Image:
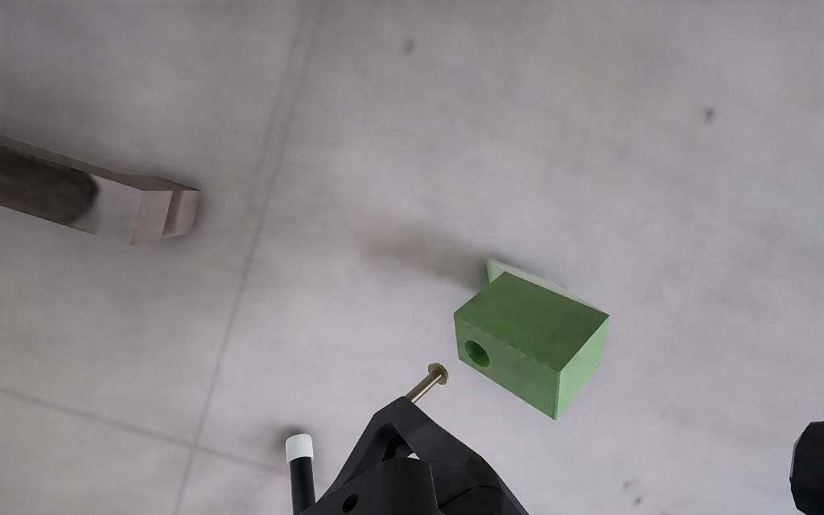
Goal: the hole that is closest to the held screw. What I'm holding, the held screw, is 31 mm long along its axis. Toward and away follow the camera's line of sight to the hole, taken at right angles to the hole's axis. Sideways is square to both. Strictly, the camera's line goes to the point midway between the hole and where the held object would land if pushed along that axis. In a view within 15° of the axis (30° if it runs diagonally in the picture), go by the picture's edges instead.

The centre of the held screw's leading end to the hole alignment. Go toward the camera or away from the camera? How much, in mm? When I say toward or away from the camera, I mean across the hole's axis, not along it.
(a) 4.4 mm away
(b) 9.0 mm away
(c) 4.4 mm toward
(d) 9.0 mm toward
d

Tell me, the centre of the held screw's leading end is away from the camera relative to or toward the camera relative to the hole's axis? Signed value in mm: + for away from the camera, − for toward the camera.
9.0

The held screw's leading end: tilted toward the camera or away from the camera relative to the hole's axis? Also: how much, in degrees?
Away, 7.6°
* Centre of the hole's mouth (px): (476, 353)
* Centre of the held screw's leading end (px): (441, 370)
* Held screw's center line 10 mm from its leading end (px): (426, 384)
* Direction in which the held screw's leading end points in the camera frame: [0.67, -0.41, 0.62]
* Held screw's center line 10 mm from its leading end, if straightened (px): (425, 385)
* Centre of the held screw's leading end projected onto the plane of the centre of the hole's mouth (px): (461, 352)
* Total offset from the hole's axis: 10.1 mm
